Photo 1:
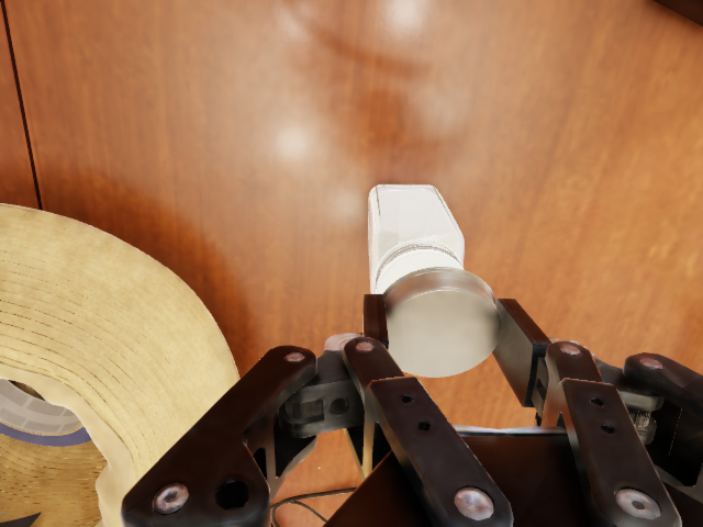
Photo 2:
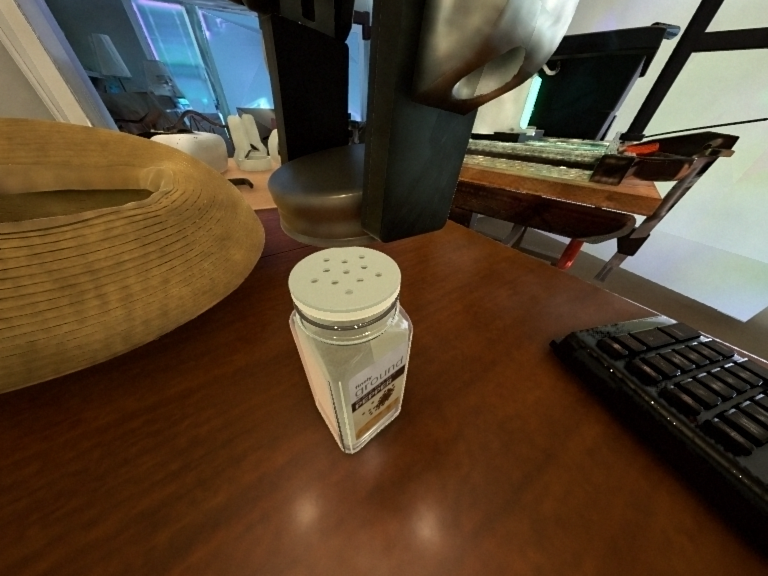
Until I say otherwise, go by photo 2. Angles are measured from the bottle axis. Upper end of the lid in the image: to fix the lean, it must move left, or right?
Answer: right
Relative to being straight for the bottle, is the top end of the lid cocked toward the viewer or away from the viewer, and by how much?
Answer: Toward the viewer, 5.6°
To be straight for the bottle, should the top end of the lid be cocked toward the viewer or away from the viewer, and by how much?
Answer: Away from the viewer, 5.6°
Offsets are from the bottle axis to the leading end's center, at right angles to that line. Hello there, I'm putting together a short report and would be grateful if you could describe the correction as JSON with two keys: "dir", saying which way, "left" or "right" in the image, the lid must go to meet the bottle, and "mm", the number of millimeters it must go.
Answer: {"dir": "left", "mm": 4.6}
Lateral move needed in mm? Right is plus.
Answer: -4.6 mm
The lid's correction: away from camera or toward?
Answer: Toward the camera.
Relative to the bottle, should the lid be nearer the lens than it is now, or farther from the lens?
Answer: Nearer
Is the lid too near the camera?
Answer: No
